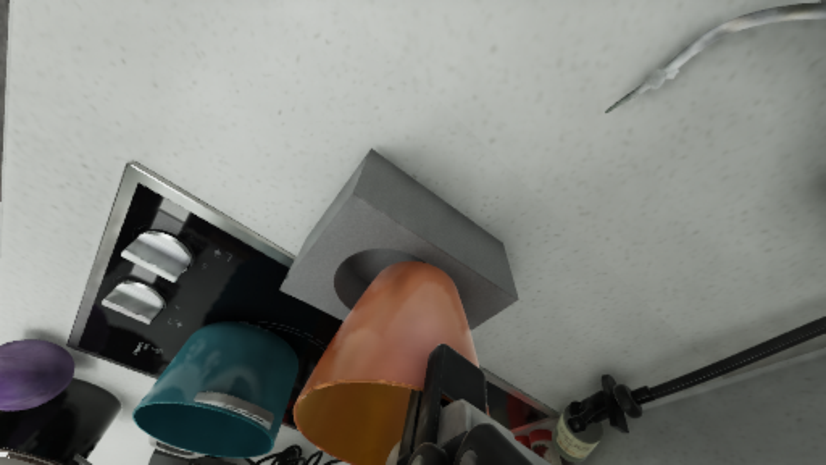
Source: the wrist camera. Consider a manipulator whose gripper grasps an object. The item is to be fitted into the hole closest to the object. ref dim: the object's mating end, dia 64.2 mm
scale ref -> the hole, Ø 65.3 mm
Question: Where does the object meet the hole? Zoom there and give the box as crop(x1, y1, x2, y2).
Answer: crop(300, 185, 580, 465)
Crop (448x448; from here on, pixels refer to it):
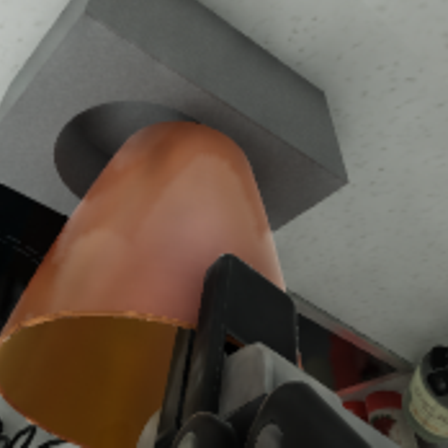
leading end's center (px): (184, 171)
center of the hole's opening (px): (139, 166)
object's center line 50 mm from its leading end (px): (162, 295)
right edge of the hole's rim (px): (224, 176)
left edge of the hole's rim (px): (53, 157)
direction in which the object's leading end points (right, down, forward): [0.13, -0.57, 0.81]
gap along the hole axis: 2.5 mm
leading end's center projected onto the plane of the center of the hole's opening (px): (184, 166)
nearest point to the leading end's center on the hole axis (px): (138, 171)
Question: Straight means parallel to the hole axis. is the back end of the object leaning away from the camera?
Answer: no
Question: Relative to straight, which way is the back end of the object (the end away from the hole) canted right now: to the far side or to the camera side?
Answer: Camera side
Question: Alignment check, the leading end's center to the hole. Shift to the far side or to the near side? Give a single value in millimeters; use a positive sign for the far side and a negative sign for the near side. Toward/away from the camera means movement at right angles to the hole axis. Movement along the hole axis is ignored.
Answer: 3.0
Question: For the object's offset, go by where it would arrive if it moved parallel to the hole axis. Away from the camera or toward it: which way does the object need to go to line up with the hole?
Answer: away
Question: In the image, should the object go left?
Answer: Yes
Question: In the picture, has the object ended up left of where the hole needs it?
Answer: No
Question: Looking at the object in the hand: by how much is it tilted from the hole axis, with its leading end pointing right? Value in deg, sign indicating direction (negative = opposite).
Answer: 5
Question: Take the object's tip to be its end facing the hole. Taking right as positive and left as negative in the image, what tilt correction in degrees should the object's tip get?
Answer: -5°
